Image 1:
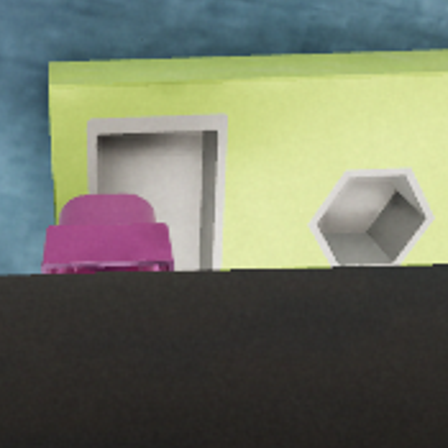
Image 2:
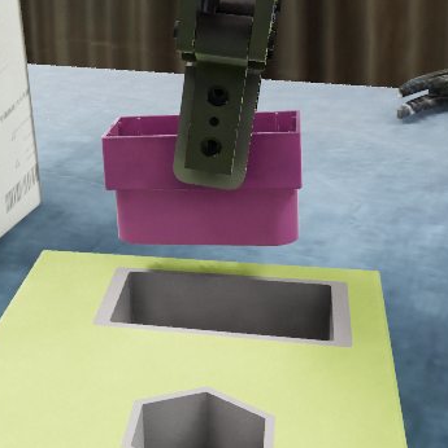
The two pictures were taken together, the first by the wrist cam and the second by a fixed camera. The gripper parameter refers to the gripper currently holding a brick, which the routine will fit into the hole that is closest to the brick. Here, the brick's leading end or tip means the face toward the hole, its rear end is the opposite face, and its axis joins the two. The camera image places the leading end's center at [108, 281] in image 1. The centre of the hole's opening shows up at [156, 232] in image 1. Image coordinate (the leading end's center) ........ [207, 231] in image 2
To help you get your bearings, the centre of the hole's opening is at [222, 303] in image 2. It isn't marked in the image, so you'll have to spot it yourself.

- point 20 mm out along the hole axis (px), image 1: [165, 263]
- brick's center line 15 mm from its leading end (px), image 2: [205, 189]
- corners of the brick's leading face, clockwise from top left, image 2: [128, 217], [299, 218], [299, 246], [114, 244]
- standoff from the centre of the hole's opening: 18.1 mm
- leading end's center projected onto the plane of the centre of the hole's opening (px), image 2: [208, 278]
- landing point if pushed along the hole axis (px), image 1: [104, 252]

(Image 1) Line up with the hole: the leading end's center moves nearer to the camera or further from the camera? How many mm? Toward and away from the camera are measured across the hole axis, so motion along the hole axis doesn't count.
nearer, 2.9 mm

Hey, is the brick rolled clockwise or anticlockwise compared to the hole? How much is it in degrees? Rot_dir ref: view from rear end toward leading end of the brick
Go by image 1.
0°

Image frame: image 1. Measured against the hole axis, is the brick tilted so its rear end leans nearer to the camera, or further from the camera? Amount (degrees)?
further, 2°

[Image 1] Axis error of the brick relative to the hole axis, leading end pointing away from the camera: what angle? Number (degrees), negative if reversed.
-2

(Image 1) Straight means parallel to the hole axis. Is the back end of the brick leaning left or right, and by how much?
Left, 4°
